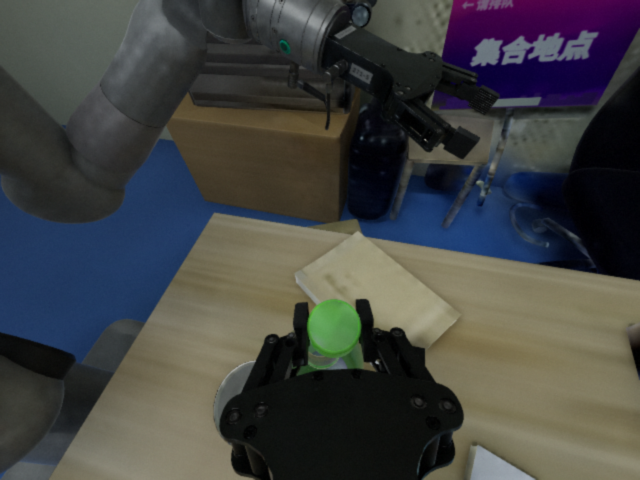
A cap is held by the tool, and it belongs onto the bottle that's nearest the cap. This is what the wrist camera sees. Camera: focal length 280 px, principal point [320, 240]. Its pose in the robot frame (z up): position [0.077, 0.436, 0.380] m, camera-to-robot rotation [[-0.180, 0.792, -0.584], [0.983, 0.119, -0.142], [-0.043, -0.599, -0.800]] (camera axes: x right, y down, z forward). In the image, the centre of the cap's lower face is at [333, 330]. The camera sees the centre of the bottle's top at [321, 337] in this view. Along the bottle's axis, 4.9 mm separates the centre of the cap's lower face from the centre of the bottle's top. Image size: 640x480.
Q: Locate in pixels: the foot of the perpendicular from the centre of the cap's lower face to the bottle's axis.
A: [320, 334]

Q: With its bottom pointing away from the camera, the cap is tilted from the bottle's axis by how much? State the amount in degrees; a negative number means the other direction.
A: +8

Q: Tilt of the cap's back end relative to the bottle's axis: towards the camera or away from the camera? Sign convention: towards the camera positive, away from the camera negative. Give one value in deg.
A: +8

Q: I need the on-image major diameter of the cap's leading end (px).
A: 52

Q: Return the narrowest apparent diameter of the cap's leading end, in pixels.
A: 50

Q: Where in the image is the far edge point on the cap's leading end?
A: [331, 305]

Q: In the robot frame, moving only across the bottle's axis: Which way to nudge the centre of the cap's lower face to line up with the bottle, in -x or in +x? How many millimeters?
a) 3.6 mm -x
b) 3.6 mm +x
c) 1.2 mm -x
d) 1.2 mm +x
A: b

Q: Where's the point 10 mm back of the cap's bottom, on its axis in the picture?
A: [333, 327]

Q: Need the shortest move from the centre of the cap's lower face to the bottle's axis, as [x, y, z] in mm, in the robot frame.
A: [3.6, -7.2, 0.0]

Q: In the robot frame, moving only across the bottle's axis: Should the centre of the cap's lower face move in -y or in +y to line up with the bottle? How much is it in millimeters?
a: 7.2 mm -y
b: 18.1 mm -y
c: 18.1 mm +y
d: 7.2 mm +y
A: a

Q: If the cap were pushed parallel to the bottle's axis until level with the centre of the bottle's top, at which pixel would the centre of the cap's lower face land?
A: [333, 333]

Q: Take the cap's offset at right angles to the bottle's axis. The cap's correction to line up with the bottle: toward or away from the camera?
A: Toward

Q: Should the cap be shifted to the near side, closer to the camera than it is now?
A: Yes

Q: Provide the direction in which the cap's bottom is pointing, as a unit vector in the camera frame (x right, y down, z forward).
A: [0.05, 0.47, 0.88]

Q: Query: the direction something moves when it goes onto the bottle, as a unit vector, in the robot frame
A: [0.00, 0.00, -1.00]

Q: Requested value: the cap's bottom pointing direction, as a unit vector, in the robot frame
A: [-0.15, -0.02, -0.99]

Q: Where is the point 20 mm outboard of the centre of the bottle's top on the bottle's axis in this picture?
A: [319, 325]
